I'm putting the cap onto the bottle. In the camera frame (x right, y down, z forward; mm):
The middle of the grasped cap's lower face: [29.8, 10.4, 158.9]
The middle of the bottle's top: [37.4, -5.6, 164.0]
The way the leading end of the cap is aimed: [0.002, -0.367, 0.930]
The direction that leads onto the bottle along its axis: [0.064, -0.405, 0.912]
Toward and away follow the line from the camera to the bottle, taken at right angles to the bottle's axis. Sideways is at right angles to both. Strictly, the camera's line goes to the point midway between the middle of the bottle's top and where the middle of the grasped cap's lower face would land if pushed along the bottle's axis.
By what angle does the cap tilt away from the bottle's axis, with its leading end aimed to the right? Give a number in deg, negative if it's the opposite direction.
-4
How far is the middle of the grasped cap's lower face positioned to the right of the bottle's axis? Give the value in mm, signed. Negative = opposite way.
-10.7
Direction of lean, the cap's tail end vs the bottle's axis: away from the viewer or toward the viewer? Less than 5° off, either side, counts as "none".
none
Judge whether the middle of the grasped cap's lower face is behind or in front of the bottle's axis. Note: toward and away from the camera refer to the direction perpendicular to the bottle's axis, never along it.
Behind
